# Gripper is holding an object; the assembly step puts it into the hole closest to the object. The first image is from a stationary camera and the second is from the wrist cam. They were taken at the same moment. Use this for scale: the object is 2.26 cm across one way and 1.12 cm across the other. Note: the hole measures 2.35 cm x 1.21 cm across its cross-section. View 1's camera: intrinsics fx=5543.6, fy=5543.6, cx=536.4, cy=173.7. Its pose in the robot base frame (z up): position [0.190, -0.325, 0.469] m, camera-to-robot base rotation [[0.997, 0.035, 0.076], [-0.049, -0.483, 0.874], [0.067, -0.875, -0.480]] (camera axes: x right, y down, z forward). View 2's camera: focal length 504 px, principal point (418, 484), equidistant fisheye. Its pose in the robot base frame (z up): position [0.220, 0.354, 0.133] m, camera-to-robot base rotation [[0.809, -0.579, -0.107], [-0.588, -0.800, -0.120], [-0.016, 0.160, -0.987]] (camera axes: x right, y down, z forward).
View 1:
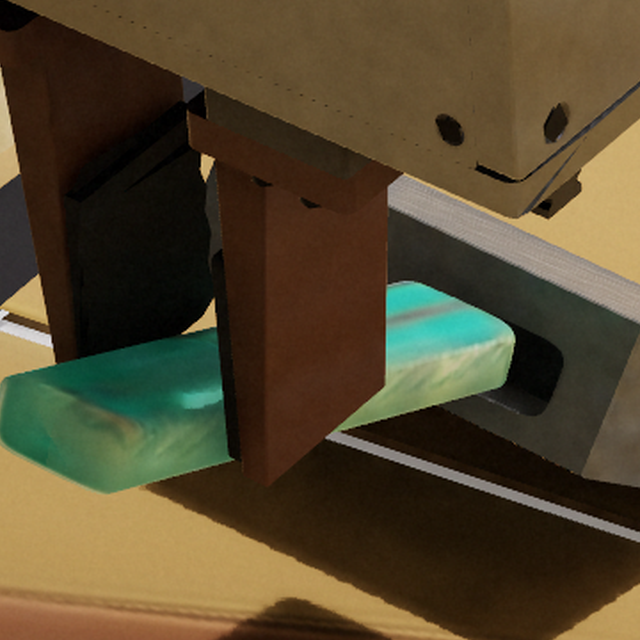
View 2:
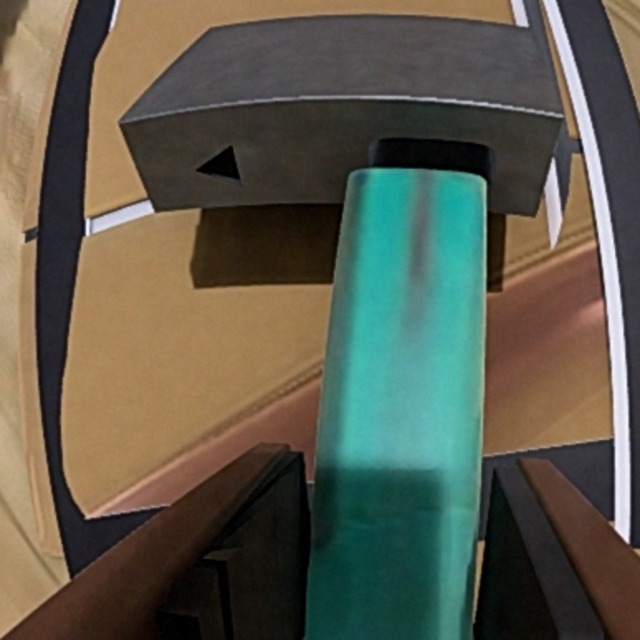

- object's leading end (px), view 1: (456, 332)
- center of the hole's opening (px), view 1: (493, 358)
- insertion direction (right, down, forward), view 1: [0.48, 0.13, 0.87]
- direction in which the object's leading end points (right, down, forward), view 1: [0.55, -0.12, 0.82]
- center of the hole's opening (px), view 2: (432, 165)
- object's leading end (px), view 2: (417, 182)
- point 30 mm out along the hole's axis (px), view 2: (425, 276)
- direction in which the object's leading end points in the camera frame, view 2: [0.06, -0.99, 0.09]
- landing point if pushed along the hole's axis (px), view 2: (420, 155)
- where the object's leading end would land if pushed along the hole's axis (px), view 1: (486, 338)
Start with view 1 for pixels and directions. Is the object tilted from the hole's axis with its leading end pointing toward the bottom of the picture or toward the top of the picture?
up
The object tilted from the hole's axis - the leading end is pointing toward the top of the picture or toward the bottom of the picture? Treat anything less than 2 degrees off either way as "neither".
up
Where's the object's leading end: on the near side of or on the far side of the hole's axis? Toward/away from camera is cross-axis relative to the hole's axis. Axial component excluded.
far side
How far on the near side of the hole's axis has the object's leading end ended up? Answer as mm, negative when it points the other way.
-1.8
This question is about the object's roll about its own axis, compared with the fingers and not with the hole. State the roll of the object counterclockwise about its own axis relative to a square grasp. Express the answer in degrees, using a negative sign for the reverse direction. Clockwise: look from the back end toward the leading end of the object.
-1
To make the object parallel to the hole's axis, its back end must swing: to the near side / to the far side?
near side
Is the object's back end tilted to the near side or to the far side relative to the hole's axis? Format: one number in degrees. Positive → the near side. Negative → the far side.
-3
